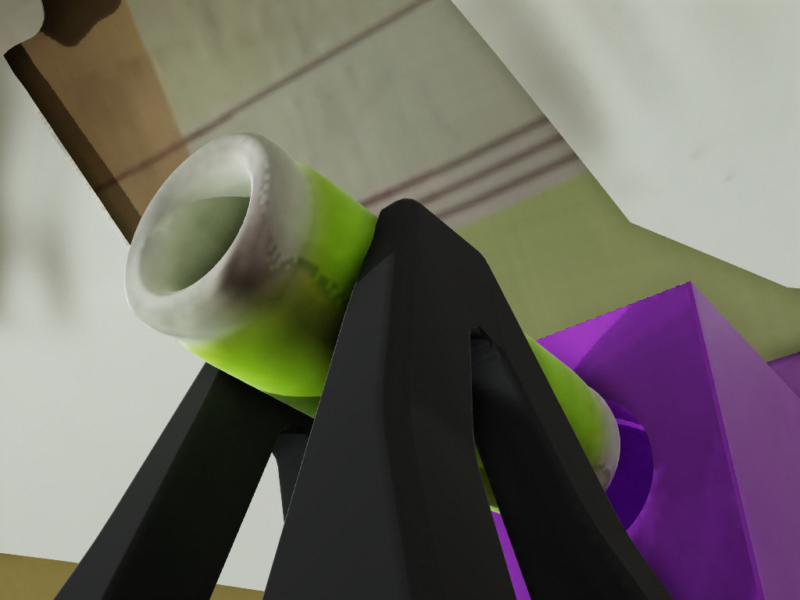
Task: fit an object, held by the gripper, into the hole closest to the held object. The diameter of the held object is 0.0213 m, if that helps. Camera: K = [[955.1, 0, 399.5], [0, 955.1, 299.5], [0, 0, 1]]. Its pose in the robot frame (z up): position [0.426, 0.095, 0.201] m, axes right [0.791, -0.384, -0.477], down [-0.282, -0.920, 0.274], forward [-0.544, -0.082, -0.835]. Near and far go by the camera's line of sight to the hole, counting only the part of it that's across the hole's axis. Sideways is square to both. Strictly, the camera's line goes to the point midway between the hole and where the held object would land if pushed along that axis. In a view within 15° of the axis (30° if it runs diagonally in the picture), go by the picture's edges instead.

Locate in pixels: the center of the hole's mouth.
[576, 473]

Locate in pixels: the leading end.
[554, 455]

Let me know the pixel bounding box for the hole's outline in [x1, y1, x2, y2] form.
[507, 397, 653, 555]

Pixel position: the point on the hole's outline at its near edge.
[639, 513]

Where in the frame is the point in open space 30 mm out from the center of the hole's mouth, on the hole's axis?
[450, 393]

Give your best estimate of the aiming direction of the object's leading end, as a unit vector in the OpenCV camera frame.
[0.61, 0.43, 0.66]

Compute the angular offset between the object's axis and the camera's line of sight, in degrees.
36 deg

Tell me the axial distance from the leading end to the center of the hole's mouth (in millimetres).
2.9 mm

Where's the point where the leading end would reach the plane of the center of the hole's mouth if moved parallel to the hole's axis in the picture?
[565, 462]

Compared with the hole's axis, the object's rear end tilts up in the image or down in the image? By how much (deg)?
0 deg

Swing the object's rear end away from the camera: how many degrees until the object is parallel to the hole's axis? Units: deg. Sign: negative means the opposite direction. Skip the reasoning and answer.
0

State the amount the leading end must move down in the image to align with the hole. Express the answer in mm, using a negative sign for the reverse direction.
+0.4

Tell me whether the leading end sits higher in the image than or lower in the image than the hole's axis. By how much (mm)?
Higher, 0.4 mm

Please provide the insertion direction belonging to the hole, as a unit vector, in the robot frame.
[0.00, -0.68, -0.73]

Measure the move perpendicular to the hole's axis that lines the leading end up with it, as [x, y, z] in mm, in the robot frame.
[1.7, -1.4, 1.3]

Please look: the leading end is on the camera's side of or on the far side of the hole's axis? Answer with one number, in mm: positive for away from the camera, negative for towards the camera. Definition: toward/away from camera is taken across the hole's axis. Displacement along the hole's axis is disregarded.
+2.5

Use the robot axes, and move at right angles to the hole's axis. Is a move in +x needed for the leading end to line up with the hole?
Yes

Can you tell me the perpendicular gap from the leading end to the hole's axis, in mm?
2.6 mm
